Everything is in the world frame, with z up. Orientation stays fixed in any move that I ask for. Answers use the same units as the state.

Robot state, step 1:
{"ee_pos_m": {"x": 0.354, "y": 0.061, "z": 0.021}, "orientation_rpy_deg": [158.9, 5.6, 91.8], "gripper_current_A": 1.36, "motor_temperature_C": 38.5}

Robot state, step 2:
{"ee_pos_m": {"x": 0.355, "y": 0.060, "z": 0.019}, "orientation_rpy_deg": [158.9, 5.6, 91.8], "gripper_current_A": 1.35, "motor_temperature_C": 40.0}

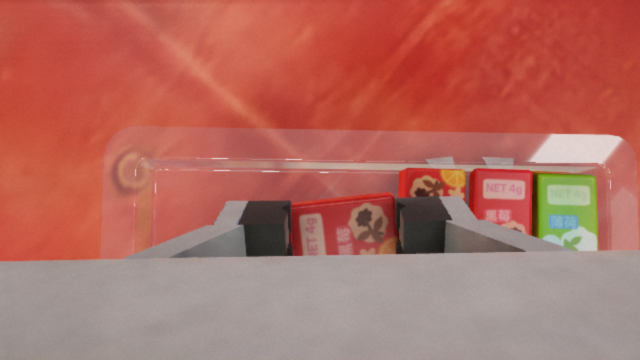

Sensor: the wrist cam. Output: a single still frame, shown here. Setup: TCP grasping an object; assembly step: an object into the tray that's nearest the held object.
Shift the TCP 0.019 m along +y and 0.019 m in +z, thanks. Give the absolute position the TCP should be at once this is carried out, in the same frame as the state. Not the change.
{"x": 0.355, "y": 0.079, "z": 0.038}
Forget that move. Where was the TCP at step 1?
{"x": 0.354, "y": 0.061, "z": 0.021}
